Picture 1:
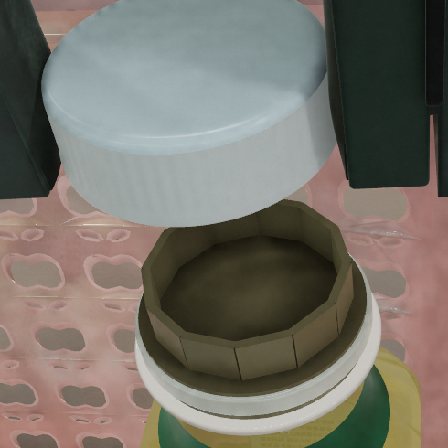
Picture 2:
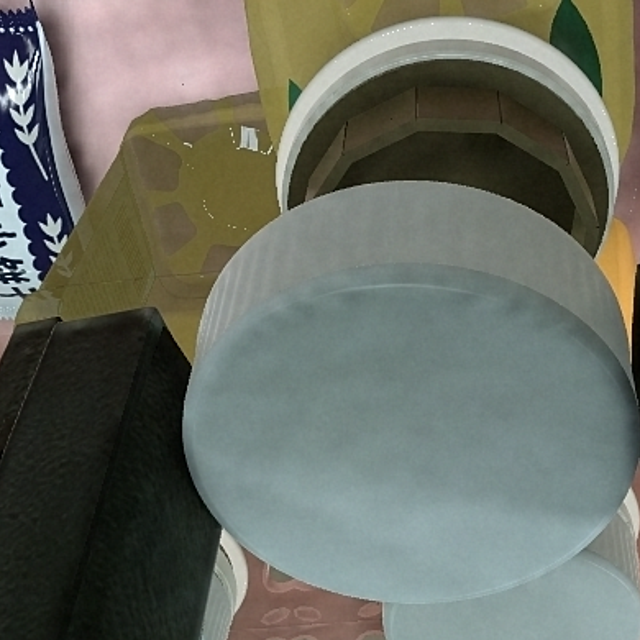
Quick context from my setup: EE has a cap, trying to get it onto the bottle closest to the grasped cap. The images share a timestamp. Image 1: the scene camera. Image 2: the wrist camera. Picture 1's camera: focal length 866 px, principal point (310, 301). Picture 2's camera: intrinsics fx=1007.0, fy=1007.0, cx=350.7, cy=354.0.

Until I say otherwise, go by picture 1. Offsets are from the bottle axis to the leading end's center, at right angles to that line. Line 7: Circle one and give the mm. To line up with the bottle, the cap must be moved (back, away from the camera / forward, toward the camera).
Forward, toward the camera, 3.8 mm
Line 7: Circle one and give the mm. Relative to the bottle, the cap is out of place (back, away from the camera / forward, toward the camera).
Back, away from the camera, 3.8 mm
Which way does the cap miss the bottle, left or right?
left
